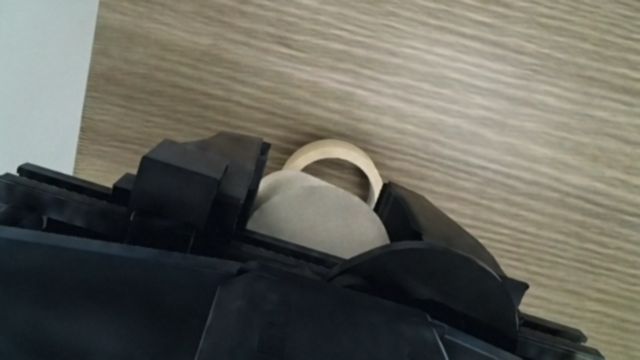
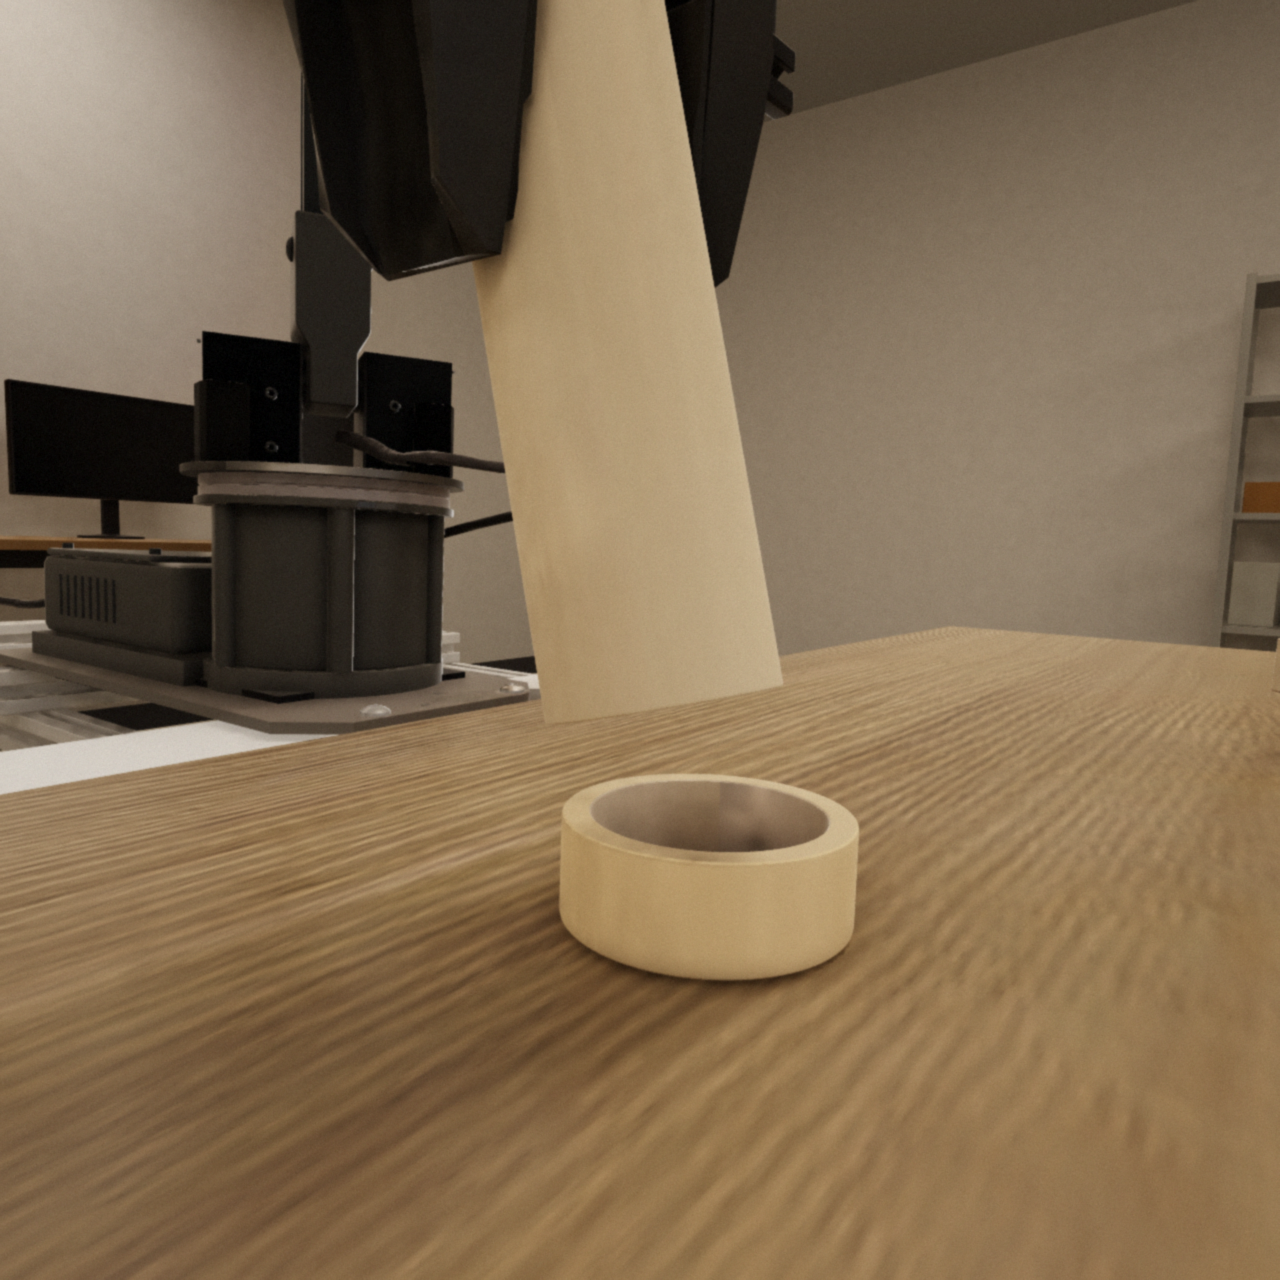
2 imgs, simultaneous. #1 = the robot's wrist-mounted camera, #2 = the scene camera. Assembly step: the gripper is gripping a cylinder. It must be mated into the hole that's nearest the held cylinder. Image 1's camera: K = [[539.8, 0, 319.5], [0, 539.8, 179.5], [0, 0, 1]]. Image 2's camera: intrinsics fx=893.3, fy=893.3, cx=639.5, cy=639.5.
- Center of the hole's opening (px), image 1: x=331, y=200
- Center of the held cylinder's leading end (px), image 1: x=288, y=211
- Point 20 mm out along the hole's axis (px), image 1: x=334, y=218
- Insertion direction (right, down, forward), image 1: [-0.04, -0.28, 0.96]
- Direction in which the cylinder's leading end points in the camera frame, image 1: [-0.11, -0.05, 0.99]
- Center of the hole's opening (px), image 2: x=708, y=810
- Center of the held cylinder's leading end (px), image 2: x=664, y=705
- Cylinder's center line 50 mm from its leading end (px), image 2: x=597, y=306
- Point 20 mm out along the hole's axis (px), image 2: x=714, y=668
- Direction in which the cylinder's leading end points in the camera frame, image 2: [0.16, 0.99, -0.04]
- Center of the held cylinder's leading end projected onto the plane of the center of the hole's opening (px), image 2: x=659, y=843
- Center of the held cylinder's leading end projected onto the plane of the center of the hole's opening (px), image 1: x=289, y=196
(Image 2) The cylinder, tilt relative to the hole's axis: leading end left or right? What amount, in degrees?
Right, 12°
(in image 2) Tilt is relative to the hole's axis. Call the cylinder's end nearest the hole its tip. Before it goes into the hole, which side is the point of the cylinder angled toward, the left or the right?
It's angled toward the right.
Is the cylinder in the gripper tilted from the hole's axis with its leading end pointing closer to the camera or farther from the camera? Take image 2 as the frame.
Closer
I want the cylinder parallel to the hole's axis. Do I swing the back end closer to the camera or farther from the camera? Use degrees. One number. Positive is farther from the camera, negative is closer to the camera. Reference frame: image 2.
-8
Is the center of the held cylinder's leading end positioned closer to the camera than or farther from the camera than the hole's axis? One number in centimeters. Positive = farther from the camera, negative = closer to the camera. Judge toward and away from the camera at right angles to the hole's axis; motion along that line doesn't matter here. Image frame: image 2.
-1.5
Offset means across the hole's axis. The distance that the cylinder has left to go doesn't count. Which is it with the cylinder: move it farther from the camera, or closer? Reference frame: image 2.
Move it farther from the camera, 15 mm.
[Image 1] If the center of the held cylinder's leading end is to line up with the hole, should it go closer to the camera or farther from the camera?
Farther
